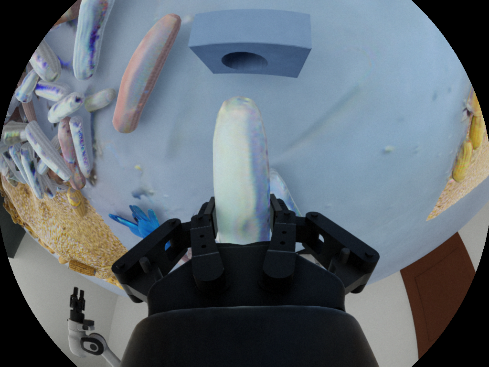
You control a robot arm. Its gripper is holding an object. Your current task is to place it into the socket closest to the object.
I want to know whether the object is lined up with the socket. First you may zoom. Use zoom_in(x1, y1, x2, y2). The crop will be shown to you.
zoom_in(200, 0, 440, 240)
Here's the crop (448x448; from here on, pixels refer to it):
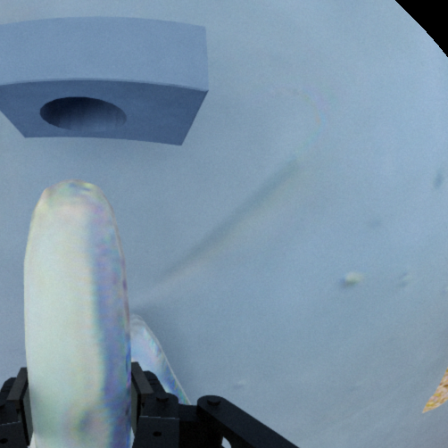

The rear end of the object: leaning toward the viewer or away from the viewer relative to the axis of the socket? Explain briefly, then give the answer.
If it were straight, the object would be seen about 77° from end-on
It's seen about 71° from end-on
Its rear end leans 77 - 71 = 6° toward the viewer, so its leading end points away from the viewer
So: toward

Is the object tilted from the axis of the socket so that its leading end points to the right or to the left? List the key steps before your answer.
Leading end at [71, 183]
50 mm back along its center line: [77, 296]
If it were straight, that would be at [62, 295]
The difference has a component of 14.3 px to the right
At about 2.31 px/mm, that's 14.3 / 2.31 = 6.2 mm
Its rear end leans asin(6.2 / 50) = 7° that way, so its leading end points to the left
So: left

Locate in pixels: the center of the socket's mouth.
[83, 116]

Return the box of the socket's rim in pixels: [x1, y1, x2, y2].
[40, 96, 126, 132]

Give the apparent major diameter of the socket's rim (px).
87

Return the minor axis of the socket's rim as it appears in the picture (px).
34

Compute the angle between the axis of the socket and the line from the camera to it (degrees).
65

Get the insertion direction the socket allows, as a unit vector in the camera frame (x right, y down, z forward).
[0.08, -0.96, -0.26]

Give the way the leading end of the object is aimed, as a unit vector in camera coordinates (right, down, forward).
[-0.05, -0.99, -0.16]

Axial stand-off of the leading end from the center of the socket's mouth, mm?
33.6 mm

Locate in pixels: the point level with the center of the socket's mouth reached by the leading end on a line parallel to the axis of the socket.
[78, 115]
